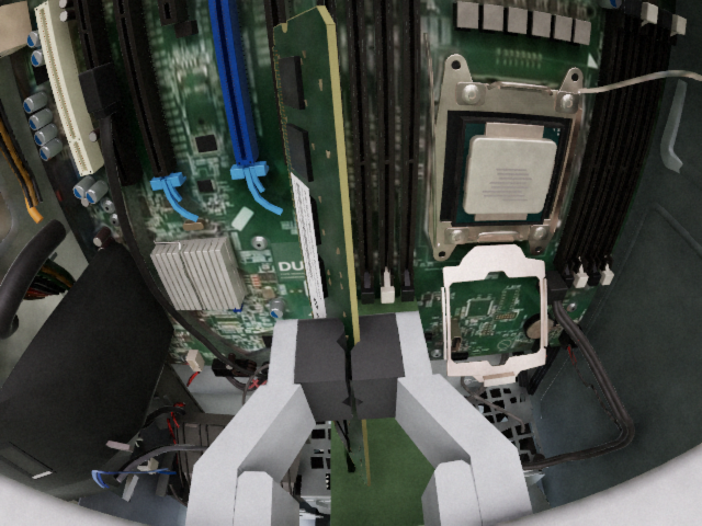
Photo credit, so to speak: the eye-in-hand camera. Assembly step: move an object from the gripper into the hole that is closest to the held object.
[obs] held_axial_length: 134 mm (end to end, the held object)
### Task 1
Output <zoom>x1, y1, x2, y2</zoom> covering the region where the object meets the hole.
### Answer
<zoom>120, 126, 520, 526</zoom>
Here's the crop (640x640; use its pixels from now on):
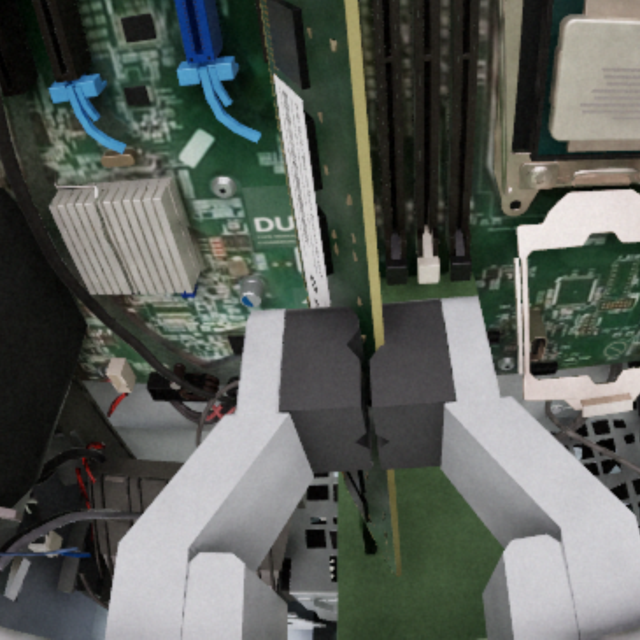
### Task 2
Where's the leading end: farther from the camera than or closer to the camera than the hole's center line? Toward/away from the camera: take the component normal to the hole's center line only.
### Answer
closer
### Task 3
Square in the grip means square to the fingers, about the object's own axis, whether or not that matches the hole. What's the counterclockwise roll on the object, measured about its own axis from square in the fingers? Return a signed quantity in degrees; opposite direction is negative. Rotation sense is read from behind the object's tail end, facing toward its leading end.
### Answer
+23
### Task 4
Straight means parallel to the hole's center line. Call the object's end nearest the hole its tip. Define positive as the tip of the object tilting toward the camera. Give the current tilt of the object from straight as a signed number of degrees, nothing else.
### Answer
7
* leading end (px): x=370, y=528
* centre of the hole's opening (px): x=368, y=493
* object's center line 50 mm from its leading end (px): x=350, y=396
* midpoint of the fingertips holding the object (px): x=366, y=324
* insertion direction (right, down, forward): [0.05, 0.77, 0.64]
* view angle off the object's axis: 27 degrees
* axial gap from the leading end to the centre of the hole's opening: 13.5 mm
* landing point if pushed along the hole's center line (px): x=373, y=545
